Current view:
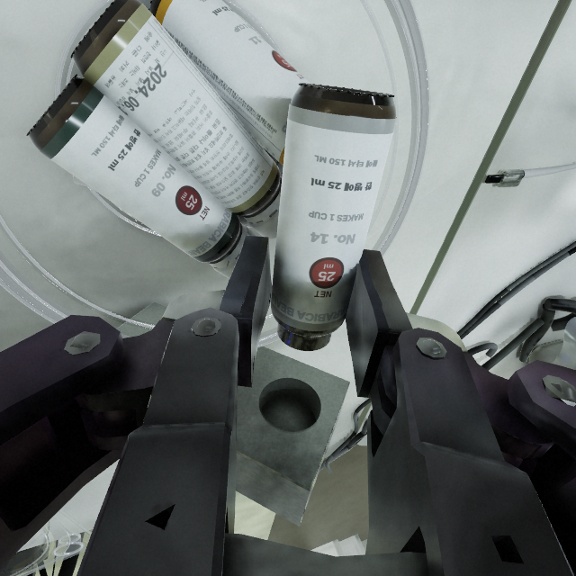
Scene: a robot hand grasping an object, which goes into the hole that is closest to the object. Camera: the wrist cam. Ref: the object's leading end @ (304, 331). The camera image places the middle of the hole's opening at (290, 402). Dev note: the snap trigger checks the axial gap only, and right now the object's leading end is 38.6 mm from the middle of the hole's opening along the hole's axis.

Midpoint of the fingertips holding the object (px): (311, 272)
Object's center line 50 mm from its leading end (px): (330, 181)
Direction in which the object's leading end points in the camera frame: [-0.10, 0.83, 0.55]
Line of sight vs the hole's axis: 37°
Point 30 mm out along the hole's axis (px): (299, 349)
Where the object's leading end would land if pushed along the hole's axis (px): (291, 403)
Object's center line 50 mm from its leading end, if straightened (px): (330, 182)
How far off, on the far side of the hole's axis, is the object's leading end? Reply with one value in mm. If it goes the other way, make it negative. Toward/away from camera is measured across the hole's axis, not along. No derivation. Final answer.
0.0
